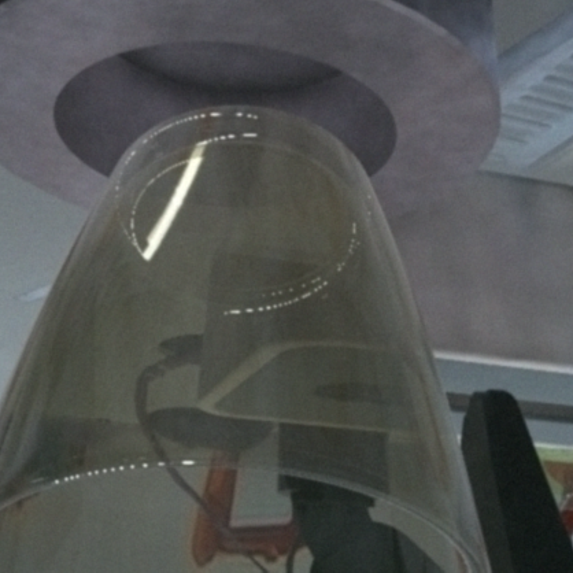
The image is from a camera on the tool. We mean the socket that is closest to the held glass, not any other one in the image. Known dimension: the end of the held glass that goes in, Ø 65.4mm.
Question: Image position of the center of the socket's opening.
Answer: [225, 139]
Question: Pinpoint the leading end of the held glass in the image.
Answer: [241, 210]
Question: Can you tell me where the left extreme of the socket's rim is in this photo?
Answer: [55, 127]
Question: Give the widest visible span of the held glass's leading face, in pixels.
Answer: 266 px
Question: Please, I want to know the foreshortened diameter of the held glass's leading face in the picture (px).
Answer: 195 px
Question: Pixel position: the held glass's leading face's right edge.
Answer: [372, 219]
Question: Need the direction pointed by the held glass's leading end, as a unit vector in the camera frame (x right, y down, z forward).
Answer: [0.02, -0.65, 0.76]
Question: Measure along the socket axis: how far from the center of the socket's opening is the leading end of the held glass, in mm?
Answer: 14 mm
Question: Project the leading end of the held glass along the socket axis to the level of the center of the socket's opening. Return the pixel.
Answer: [245, 149]
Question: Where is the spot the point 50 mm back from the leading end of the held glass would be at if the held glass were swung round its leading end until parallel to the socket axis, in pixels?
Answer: [225, 464]
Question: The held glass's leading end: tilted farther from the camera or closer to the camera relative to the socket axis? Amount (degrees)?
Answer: farther, 24°
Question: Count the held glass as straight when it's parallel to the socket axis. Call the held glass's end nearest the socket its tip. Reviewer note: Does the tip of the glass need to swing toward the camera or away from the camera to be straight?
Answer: The tip needs to swing 24° toward the camera.
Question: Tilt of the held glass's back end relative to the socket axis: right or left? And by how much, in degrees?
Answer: left, 1°
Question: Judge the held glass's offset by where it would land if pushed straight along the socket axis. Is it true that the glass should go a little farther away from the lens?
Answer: No
